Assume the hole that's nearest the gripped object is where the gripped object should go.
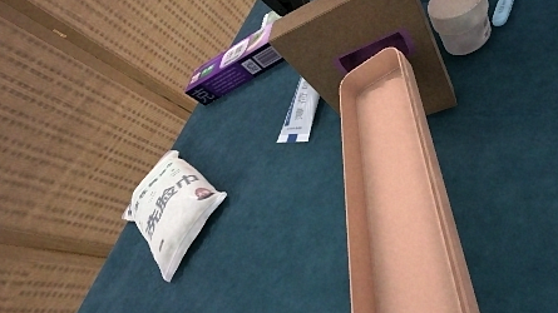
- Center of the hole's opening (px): (374, 56)
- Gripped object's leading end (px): (373, 68)
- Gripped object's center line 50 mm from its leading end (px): (382, 123)
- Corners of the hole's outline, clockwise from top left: (337, 59), (400, 31), (410, 53), (351, 77)
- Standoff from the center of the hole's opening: 1.88 cm
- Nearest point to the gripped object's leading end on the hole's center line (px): (374, 73)
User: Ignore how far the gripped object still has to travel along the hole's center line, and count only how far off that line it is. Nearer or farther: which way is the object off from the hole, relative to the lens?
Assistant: Nearer
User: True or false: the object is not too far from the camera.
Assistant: True
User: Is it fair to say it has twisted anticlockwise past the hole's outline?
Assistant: Yes
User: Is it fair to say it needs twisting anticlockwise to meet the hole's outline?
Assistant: No
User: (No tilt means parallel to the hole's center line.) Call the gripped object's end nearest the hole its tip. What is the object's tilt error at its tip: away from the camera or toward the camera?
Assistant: The tip is off by 2° away from the camera.
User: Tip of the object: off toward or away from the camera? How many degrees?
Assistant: Away, 2°
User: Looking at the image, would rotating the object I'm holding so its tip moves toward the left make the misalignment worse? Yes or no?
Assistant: Yes
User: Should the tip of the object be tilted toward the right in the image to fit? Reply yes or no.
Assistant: yes
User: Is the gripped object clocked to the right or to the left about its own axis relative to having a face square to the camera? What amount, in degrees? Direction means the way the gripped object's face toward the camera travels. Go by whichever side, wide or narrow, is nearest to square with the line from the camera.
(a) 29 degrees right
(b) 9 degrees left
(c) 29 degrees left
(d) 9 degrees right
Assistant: c
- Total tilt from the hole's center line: 6 degrees
